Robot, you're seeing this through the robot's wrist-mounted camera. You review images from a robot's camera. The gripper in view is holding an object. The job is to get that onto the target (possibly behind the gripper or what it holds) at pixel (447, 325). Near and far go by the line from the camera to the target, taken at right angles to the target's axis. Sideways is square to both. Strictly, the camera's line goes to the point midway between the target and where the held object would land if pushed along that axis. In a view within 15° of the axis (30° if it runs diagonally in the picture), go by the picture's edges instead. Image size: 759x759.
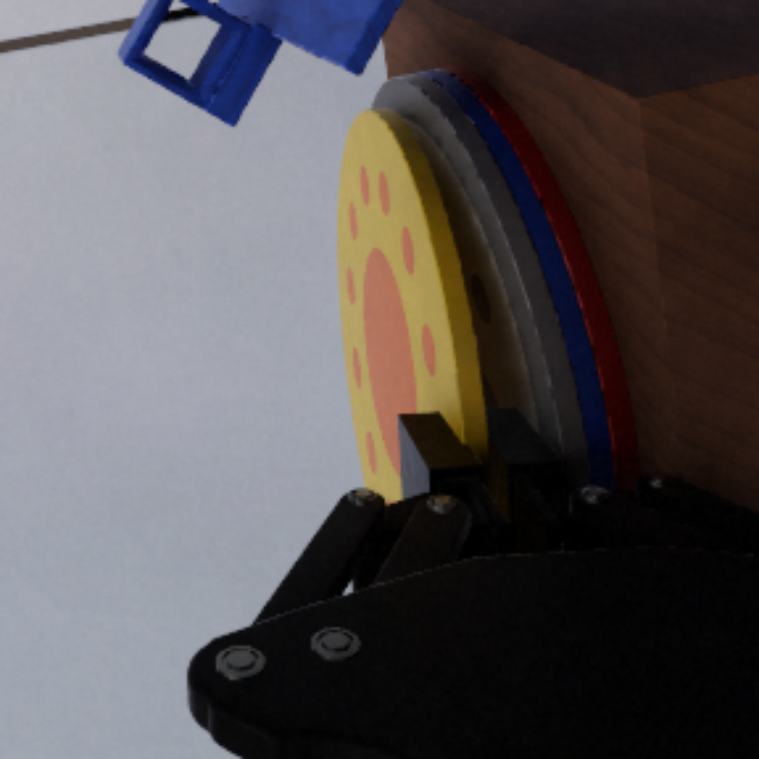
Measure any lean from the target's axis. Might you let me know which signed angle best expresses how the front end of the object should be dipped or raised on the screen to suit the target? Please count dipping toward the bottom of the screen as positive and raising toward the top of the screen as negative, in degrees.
-7.7°
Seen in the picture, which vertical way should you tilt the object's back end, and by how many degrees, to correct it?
Down, 7.7°
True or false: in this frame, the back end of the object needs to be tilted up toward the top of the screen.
False
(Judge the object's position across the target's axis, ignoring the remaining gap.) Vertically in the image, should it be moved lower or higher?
Higher
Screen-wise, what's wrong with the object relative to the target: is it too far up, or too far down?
It's too far down on the screen.
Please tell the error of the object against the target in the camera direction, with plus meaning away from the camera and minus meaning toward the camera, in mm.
+5 mm
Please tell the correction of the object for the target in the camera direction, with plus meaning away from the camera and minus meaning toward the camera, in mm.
-5 mm
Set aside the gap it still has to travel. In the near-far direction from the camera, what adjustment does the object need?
Move it nearer the camera.
